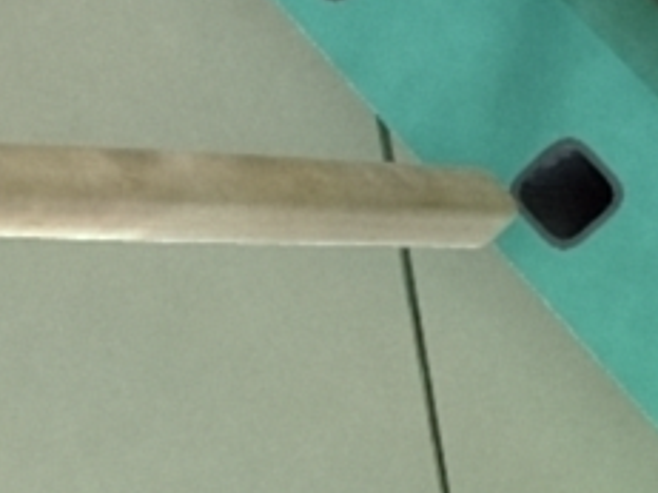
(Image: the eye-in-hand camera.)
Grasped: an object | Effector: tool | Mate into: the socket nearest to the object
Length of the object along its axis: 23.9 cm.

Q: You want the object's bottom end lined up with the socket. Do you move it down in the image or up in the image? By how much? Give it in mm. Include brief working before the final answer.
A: Leading end at (481, 207), socket at (565, 193)
Gap along the axis ≈ 5.8 mm
Pushed straight in, it lands at (499, 208)
Its miss has a component of 18.1 px down in the image
Scale that way ≈ 7.72 px/mm
Offset = 18.1 / 7.72 = 2.3 mm
Answer: Up, 2.3 mm
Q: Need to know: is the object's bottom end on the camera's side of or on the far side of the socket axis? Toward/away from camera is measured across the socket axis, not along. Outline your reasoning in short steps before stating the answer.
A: Leading end at (481, 207), socket at (565, 193)
Gap along the axis ≈ 5.8 mm
Pushed straight in, it lands at (499, 208)
Its miss has a component of 65.2 px away from the camera
Scale that way ≈ 7.77 px/mm
Offset = 65.2 / 7.77 = 8.4 mm
Answer: Far side
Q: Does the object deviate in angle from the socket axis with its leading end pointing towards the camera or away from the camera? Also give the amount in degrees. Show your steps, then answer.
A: Leading end at (481, 207)
50 mm back along its center line: (280, 201)
If it were straight, that would be at (297, 199)
The difference has a component of 16.7 px away from the camera
At about 8.2 px/mm, that's 16.7 / 8.2 = 2.0 mm
Its tail end leans asin(2.0 / 50) = 2° that way, so its leading end points towards the camera
Answer: Towards, 2°
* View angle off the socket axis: 21°
